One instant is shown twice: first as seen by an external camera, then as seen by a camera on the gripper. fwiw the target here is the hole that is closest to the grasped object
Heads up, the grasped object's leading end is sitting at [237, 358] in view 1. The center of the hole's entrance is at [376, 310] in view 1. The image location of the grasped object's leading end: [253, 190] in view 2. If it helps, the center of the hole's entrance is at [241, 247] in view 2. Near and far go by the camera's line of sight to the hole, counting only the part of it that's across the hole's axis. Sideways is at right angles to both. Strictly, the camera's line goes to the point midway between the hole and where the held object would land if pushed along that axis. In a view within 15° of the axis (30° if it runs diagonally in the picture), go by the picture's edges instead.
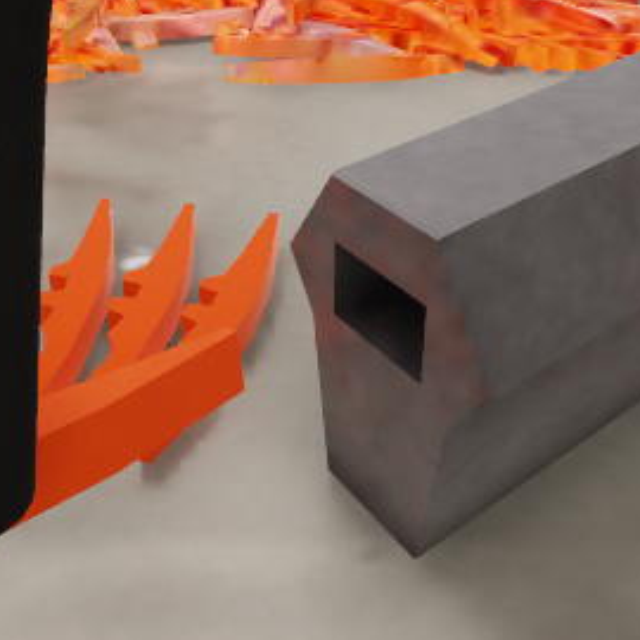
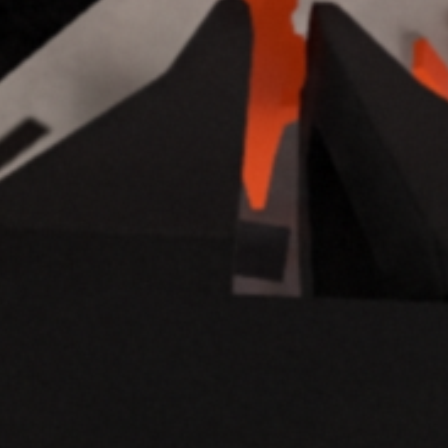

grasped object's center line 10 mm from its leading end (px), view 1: [134, 402]
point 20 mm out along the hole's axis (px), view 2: [256, 157]
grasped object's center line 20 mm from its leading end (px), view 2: [268, 98]
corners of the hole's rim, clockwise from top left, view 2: [201, 213], [291, 227], [283, 282], [190, 268]
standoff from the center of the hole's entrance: 16 mm
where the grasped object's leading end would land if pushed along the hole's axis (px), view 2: [241, 260]
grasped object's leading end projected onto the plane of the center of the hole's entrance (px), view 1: [374, 291]
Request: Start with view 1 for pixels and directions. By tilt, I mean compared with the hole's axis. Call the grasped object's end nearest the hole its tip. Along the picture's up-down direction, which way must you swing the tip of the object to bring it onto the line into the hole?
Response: Upward
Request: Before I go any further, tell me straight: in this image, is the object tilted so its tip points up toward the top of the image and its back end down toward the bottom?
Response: No
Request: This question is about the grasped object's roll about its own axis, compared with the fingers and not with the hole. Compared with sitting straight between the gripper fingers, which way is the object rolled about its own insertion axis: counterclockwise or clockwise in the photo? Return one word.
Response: counterclockwise
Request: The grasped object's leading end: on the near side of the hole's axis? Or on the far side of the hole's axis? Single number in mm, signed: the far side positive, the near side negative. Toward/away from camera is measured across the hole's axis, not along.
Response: -1
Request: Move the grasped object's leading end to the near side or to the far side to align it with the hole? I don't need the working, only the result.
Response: far side
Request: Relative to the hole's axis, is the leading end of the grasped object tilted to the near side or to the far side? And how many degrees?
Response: 3.0° to the far side
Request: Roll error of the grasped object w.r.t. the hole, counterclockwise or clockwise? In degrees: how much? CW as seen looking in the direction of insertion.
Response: 16.9° counterclockwise
